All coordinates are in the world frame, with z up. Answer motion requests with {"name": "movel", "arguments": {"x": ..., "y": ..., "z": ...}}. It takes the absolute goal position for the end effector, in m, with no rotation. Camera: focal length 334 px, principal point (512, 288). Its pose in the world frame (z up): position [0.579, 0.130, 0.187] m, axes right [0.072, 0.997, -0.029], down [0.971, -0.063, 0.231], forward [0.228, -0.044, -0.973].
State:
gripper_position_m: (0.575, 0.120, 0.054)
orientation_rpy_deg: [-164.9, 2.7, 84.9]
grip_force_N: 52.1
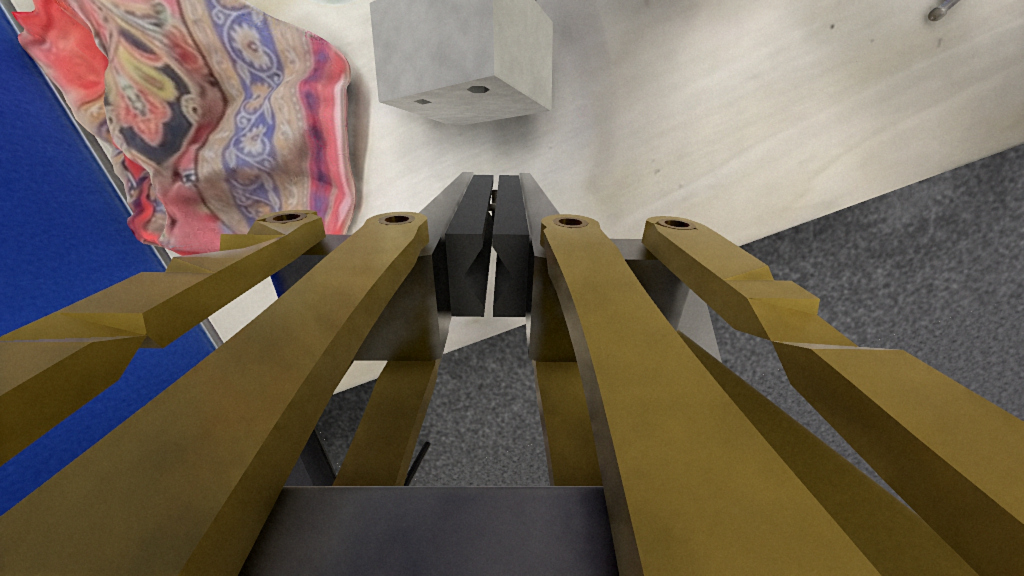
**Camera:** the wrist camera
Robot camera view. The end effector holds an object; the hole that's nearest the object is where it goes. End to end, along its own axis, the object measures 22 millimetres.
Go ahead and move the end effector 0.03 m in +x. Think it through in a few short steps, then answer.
Now at (0.575, 0.120, 0.054)
Move by (0.030, 0.000, 0.000)
x: 0.575 + 0.030 = 0.605
y: 0.120 + 0.000 = 0.120
z: 0.054 + 0.000 = 0.054
Answer: {"name": "movel", "arguments": {"x": 0.605, "y": 0.120, "z": 0.054}}
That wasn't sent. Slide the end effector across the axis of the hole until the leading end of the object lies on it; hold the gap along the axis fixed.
{"name": "movel", "arguments": {"x": 0.575, "y": 0.115, "z": 0.056}}
